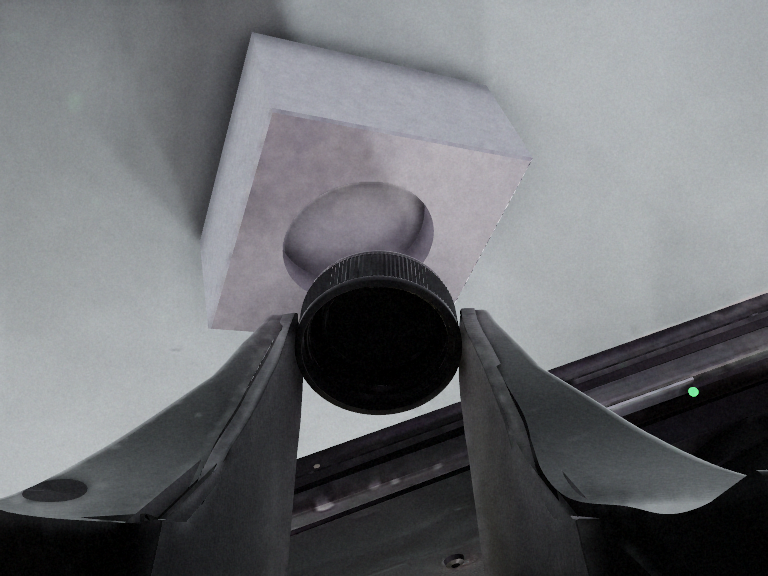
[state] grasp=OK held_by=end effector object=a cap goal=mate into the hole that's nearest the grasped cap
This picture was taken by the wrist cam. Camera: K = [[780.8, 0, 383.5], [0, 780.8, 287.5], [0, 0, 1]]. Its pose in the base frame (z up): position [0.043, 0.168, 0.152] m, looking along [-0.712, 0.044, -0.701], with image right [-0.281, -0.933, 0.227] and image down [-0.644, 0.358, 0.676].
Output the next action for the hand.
Tilt the cap's rear end 10° right and 15° farther from the camera, pivoting on its leading end. Move the cap 1.5 mm closer to the camera. Then slide it straight in.
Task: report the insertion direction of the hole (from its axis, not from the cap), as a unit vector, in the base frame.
[0.00, 0.00, -1.00]
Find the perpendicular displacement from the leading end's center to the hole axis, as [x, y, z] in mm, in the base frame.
[1.5, -0.7, 0.0]
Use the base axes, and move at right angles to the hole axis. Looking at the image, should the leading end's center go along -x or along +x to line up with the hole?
+x
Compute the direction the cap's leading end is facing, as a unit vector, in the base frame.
[-0.27, -0.14, -0.95]
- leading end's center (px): (378, 313)
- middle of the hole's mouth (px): (359, 245)
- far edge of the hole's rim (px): (375, 296)
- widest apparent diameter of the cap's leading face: 150 px
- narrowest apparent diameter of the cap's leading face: 125 px
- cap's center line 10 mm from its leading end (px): (378, 343)
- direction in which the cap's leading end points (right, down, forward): [-0.01, -0.52, 0.85]
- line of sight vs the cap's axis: 33°
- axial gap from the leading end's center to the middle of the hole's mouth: 18.7 mm
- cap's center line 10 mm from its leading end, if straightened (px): (390, 351)
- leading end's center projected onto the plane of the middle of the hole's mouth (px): (358, 251)
